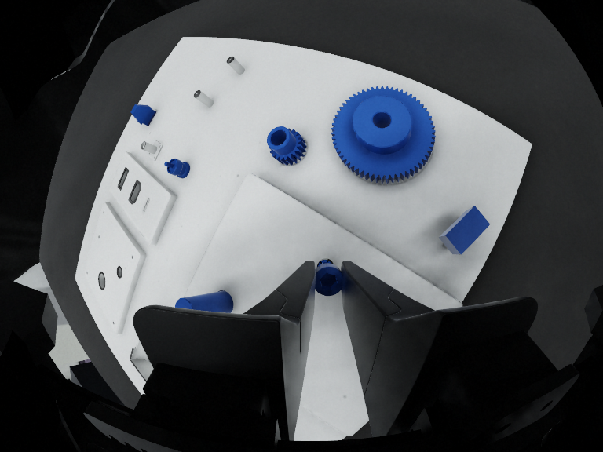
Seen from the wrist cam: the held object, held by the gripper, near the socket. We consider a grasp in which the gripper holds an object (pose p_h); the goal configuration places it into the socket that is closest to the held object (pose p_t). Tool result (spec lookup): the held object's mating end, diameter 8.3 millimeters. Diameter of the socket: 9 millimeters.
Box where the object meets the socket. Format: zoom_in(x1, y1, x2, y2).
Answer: zoom_in(260, 210, 360, 310)
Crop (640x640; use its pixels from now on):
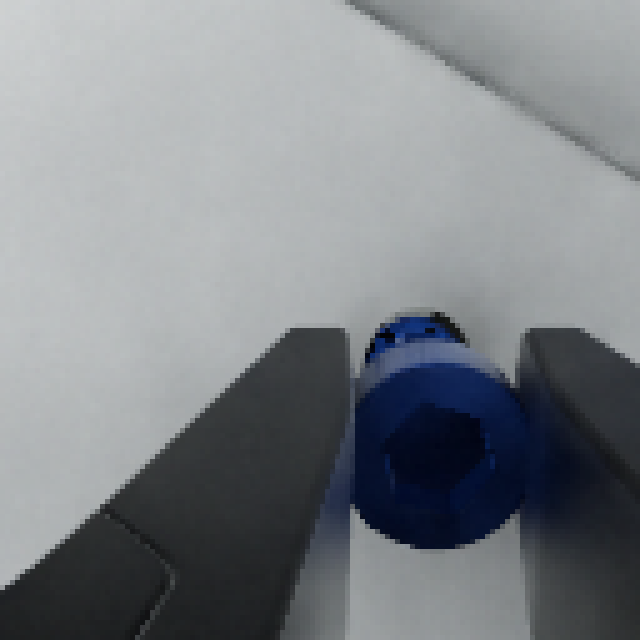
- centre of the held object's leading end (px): (412, 364)
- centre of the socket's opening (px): (418, 362)
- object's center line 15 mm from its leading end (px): (425, 408)
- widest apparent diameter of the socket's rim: 107 px
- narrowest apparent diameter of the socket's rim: 102 px
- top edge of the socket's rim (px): (409, 309)
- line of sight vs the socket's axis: 15°
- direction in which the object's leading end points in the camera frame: [0.03, -0.06, 1.00]
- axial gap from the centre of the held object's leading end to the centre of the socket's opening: 0.0036 m
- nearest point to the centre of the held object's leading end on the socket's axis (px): (407, 364)
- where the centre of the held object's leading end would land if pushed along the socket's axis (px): (423, 361)
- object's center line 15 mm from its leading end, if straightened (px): (359, 373)

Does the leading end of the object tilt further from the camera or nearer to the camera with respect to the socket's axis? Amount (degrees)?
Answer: 17° further

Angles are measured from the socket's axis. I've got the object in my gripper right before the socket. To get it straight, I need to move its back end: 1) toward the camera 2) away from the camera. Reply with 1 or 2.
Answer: 2

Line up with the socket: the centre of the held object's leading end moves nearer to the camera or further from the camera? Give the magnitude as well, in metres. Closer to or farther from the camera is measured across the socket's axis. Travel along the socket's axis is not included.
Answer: 0.0005 m further

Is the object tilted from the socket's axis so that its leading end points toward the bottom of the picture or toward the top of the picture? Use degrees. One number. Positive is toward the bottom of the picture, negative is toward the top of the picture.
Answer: -13

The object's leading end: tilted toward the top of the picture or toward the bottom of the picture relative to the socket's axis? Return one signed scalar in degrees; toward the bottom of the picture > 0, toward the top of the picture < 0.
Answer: -13
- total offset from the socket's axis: 0.0005 m
